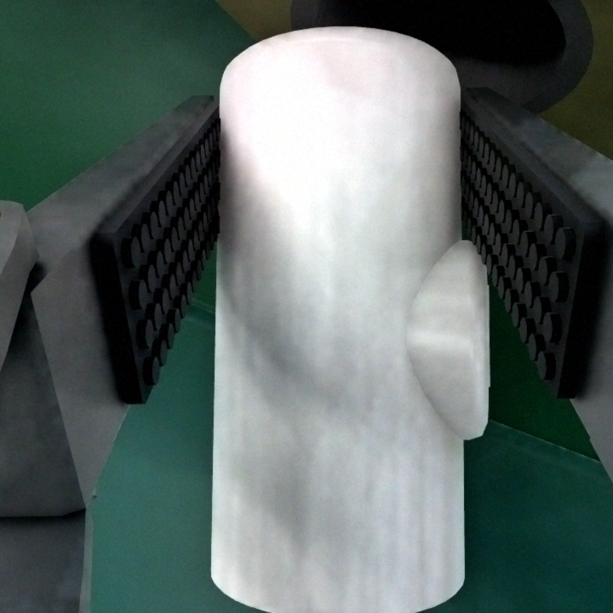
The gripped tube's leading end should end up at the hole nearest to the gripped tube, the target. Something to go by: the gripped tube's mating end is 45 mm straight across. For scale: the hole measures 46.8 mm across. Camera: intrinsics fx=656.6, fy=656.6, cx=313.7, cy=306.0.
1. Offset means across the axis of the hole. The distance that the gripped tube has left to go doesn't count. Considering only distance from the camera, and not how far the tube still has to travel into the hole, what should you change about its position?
Move it closer to the camera

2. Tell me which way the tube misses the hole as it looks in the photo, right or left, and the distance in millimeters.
Left, 16.1 millimeters

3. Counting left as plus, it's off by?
16.1 mm

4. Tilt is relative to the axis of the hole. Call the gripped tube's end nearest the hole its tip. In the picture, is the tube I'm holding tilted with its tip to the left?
Yes

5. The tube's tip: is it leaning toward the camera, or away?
toward

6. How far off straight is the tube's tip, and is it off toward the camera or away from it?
9.0°, toward the camera
